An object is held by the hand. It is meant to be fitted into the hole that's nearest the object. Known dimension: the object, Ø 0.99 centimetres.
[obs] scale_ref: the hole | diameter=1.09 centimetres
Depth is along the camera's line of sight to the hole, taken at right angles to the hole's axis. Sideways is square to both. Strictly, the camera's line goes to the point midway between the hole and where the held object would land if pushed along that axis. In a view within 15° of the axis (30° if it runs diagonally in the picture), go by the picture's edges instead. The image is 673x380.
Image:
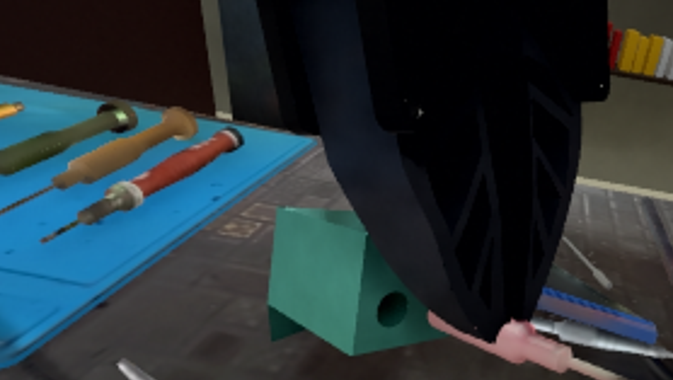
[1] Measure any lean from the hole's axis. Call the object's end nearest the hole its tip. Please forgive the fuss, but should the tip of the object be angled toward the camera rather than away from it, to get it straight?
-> No
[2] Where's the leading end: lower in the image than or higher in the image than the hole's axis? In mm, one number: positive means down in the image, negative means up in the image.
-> -5.3
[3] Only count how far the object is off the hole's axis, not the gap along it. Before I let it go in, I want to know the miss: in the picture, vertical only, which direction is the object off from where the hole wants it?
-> Up
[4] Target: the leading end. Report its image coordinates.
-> [441, 310]
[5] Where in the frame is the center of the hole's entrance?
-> [392, 309]
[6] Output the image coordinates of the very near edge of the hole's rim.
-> [379, 303]
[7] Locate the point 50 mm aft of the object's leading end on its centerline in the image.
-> [602, 375]
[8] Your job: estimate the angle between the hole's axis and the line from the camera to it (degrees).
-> 40 deg
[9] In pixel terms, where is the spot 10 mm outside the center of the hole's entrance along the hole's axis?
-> [413, 319]
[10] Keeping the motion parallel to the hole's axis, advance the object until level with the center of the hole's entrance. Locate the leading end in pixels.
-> [404, 294]
